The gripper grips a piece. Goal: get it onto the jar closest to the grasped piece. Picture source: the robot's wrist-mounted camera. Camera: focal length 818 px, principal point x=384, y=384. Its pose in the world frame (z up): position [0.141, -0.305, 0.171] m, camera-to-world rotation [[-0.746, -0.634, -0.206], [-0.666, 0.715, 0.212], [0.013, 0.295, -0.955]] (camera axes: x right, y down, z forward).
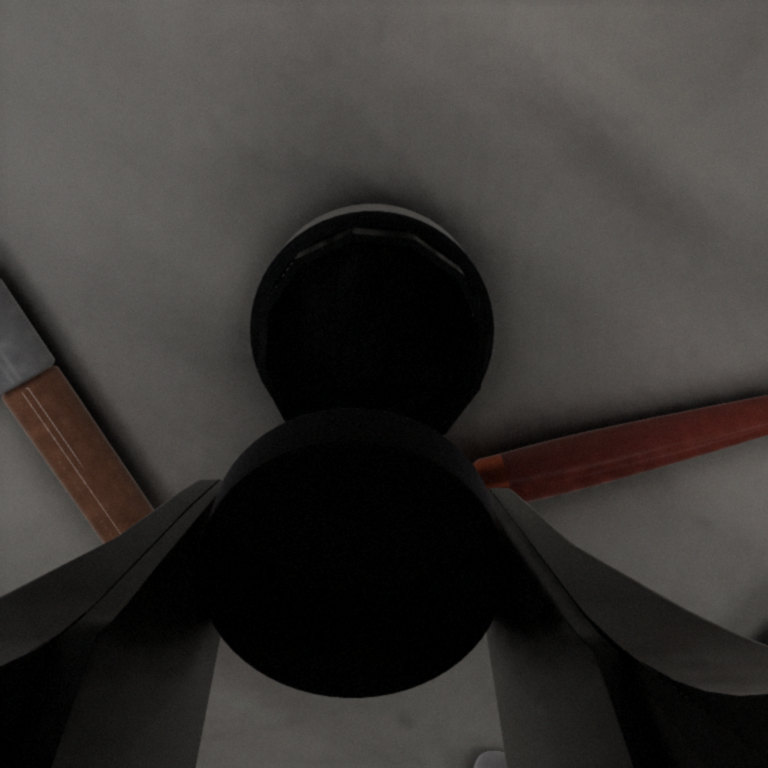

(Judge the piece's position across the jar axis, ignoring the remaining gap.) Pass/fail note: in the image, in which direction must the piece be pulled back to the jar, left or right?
Right
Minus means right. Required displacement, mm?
-2.2 mm
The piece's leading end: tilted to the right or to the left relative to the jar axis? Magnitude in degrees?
0°
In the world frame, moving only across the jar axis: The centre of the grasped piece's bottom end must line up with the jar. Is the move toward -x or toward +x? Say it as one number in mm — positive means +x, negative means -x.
16.0
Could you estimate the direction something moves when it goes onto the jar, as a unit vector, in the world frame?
[0.00, 0.00, -1.00]
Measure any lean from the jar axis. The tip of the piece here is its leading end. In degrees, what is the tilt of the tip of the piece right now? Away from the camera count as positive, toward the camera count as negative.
-6°
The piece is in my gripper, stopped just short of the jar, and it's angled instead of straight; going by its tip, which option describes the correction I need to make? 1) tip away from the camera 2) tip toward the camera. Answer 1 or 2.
1
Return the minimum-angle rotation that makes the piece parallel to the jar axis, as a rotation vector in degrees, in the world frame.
[4, 4, 0]
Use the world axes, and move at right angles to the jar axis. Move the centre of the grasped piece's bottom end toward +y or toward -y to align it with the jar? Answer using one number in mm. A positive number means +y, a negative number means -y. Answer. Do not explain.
-22.8
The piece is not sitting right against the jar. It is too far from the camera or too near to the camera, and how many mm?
Too far from the camera, by 27.8 mm.
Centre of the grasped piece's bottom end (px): x=353, y=534
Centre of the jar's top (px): x=372, y=350
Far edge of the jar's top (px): x=368, y=458
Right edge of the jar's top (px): x=488, y=354
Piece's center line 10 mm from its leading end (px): x=352, y=570
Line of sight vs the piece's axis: 33°
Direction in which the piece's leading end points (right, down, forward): [-0.01, -0.39, 0.92]
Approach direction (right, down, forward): [-0.01, -0.29, 0.96]
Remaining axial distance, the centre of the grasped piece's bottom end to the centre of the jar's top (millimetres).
Can't tell exactly from nearly end-on: roughly 9 to 25 mm. A look from the side would settle it.
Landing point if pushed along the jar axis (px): x=355, y=493
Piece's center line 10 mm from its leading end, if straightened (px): x=352, y=564
